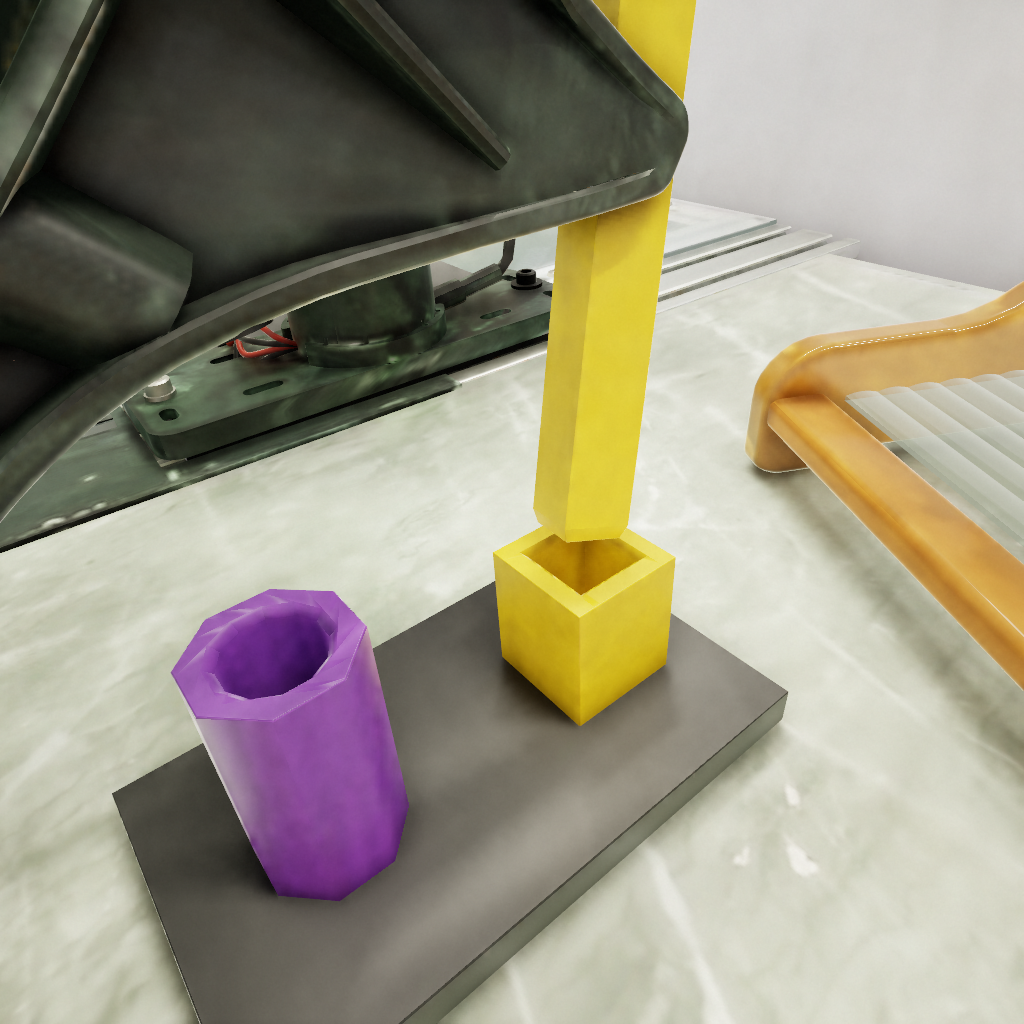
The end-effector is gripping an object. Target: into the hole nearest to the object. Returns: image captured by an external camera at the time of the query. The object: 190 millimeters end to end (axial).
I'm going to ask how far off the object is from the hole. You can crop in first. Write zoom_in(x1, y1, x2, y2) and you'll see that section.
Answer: zoom_in(390, 220, 810, 640)
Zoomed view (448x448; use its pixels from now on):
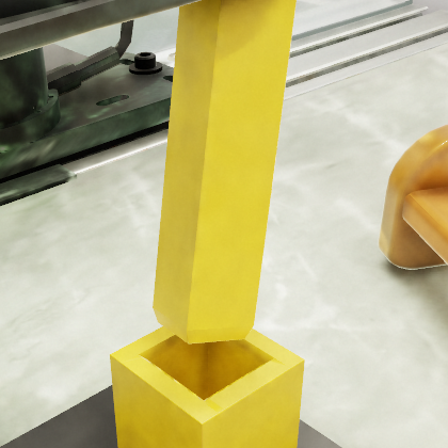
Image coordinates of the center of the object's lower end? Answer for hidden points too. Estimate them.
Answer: [200, 331]
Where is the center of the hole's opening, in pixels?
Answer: [205, 356]
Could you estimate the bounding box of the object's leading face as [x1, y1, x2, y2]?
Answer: [153, 318, 249, 345]
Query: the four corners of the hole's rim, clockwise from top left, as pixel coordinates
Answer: [142, 354], [207, 318], [270, 358], [203, 399]
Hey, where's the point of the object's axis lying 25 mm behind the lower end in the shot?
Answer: [215, 197]
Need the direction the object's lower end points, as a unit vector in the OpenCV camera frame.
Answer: [-0.08, 0.95, 0.29]
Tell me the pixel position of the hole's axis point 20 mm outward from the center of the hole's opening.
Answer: [205, 265]
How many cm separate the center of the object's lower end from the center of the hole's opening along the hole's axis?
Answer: 0.45 cm
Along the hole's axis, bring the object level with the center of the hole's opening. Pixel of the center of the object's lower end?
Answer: [200, 350]
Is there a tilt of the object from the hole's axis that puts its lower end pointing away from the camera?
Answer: No
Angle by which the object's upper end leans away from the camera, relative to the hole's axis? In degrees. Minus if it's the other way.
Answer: 19
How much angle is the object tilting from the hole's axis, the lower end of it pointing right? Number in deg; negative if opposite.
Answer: -6
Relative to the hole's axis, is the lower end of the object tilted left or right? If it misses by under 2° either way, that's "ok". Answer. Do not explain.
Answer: Left
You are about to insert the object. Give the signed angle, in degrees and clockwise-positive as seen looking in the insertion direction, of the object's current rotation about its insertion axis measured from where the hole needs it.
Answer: +14°
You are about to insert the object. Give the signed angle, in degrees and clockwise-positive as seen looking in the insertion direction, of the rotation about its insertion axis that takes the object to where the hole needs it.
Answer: -14°
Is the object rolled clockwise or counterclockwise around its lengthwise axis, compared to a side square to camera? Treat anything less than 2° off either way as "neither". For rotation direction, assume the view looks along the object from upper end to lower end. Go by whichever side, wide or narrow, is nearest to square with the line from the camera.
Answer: Counterclockwise
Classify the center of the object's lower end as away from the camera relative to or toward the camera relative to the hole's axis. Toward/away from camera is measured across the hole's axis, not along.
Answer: Away
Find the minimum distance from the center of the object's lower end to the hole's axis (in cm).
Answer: 0.20 cm
